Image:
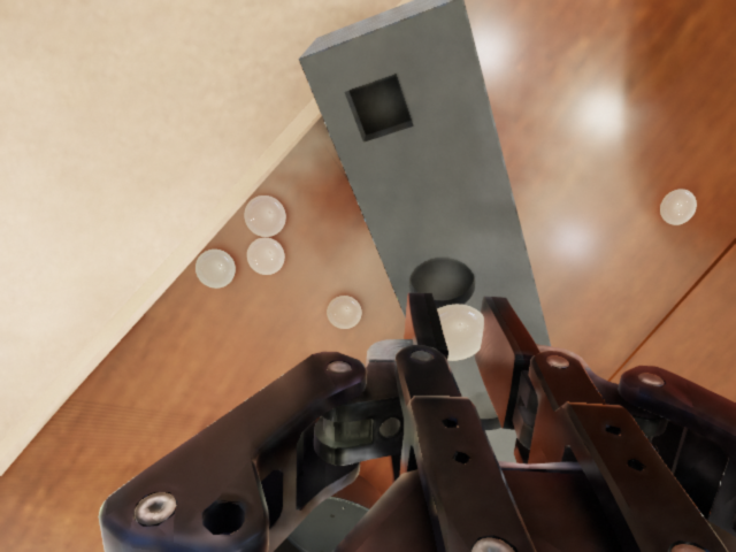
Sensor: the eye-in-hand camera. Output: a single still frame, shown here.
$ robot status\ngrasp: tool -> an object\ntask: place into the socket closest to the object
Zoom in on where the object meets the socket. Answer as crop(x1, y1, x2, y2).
crop(350, 200, 510, 360)
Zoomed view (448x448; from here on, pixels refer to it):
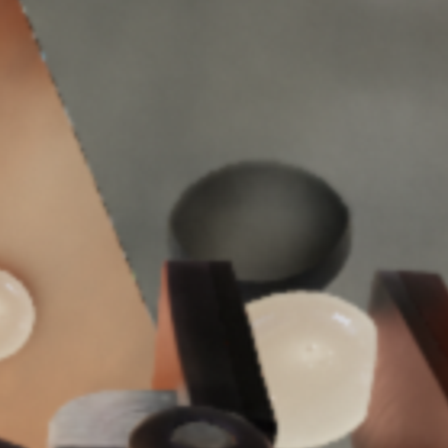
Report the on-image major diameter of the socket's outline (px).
187
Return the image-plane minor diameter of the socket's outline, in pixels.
148
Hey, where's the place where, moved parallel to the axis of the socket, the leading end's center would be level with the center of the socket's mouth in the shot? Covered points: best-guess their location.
(285, 222)
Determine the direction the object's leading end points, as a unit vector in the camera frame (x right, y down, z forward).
[-0.01, -0.62, 0.79]
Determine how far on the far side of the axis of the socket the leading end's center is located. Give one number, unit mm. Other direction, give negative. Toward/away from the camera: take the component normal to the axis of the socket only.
-2.3
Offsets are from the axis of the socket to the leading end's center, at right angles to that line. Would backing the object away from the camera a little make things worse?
No
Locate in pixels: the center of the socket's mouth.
(258, 238)
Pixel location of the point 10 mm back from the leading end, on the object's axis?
(301, 411)
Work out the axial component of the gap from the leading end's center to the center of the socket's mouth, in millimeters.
23.7
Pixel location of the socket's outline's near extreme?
(256, 159)
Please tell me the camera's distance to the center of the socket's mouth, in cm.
19.3 cm
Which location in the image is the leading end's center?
(289, 344)
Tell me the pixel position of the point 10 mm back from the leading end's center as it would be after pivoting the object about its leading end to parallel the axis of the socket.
(291, 405)
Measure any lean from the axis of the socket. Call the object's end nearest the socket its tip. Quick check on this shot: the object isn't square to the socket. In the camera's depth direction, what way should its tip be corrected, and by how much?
Away from the camera, 5°
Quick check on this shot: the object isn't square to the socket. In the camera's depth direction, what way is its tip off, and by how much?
Toward the camera, 5°
